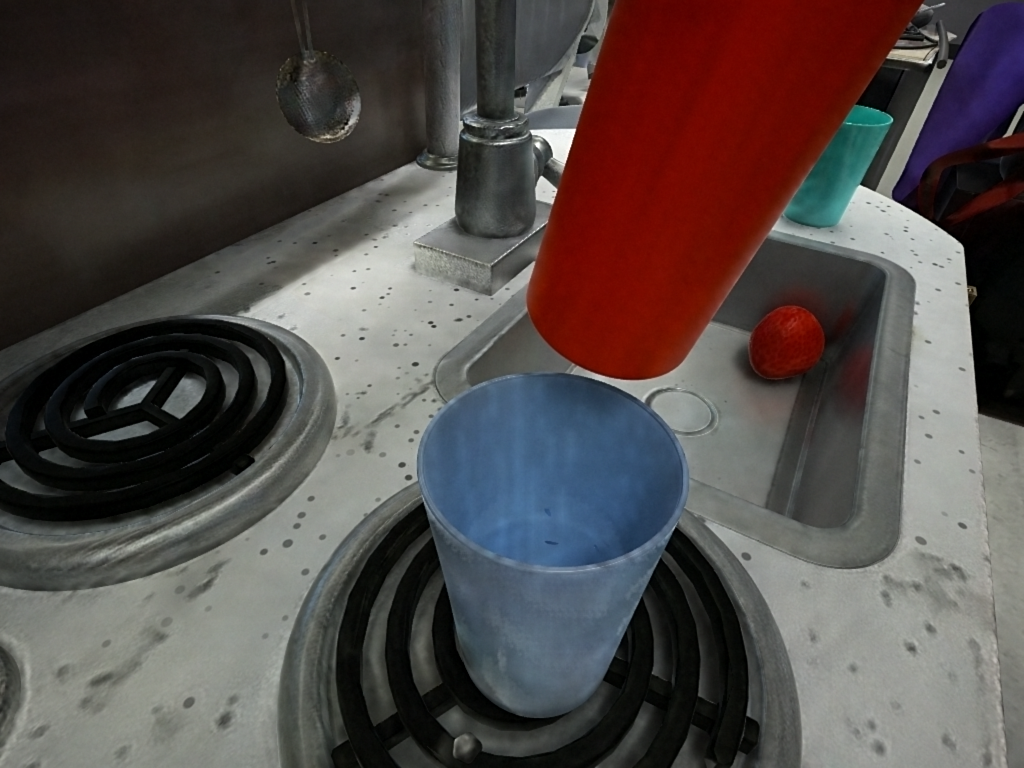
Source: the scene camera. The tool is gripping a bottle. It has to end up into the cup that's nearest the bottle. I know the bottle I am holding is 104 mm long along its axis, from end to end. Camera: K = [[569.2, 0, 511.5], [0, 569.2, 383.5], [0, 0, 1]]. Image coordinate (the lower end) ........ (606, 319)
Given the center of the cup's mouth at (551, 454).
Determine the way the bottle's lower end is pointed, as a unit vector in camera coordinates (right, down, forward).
[-0.22, 0.64, 0.74]

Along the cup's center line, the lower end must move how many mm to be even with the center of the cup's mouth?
14 mm

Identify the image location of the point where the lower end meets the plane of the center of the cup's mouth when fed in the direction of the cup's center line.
(597, 375)

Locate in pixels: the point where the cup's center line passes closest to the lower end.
(557, 394)

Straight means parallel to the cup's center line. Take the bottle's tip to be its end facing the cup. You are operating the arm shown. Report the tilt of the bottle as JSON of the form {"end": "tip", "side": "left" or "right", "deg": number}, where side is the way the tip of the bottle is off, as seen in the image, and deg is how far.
{"end": "tip", "side": "left", "deg": 12.6}

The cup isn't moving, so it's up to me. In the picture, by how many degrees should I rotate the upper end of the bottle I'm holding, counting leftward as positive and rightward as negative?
12.6°

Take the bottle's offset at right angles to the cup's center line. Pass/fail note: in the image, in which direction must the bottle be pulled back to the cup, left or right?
Left

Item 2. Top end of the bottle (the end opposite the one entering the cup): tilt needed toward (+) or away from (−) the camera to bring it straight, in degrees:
-7.1°

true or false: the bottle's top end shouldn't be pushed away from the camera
false

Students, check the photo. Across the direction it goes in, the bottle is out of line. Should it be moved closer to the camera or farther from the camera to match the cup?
Closer

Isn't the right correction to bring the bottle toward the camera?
Yes
